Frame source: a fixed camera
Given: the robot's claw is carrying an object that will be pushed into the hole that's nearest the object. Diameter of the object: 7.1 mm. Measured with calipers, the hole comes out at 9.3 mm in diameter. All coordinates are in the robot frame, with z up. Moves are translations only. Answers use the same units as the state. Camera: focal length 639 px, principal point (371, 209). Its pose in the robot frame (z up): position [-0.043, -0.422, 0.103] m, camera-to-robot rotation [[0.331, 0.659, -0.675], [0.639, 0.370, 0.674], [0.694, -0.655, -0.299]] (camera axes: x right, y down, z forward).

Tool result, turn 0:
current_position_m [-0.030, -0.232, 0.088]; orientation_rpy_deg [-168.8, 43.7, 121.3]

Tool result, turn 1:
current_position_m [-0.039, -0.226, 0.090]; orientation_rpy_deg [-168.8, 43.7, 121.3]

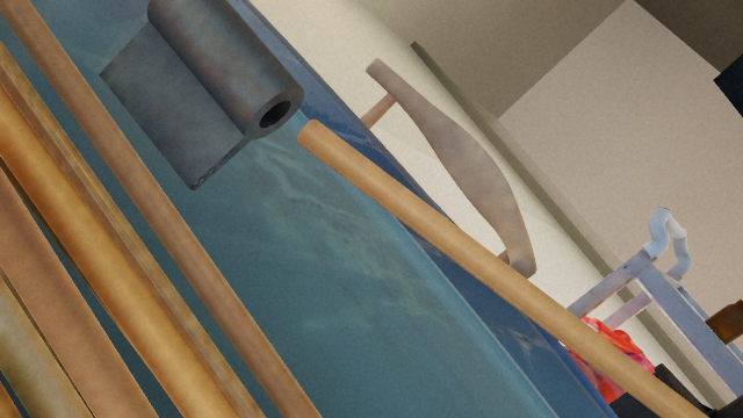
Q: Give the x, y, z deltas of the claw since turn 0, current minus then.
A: [-0.009, 0.006, 0.002]
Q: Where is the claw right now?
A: [-0.039, -0.226, 0.090]
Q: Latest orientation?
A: [-168.8, 43.7, 121.3]
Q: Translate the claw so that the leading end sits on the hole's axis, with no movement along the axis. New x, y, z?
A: [-0.038, -0.228, 0.087]
